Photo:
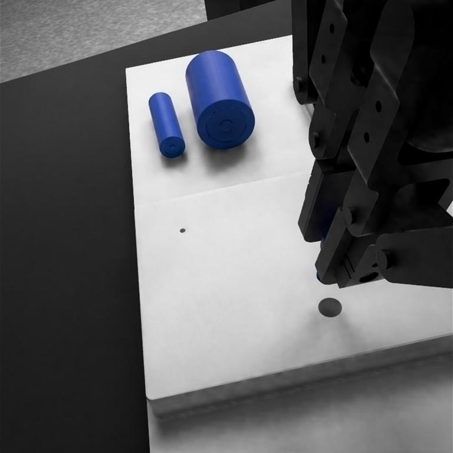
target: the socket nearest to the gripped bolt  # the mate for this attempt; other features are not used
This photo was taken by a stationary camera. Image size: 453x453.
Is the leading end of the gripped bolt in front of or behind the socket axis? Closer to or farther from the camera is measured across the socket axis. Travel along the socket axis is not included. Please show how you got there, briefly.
Lower end at (326, 276), socket at (330, 307)
Gap along the axis ≈ 11.1 mm
Pushed straight in, it lands at (326, 293)
Its miss has a component of 14.0 px away from the viewer
Scale that way ≈ 2.06 px/mm
Offset = 14.0 / 2.06 = 6.8 mm
So: Behind

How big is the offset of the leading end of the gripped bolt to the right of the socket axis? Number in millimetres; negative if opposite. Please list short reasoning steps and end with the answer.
Lower end at (326, 276), socket at (330, 307)
Gap along the axis ≈ 11.1 mm
Pushed straight in, it lands at (326, 293)
Its miss has a component of 3.8 px to the left
Scale that way ≈ 2.56 px/mm
Offset = 3.8 / 2.56 = 1.5 mm
So: -1.5
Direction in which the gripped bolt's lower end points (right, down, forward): [-0.04, 0.56, 0.82]
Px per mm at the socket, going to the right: 2.6
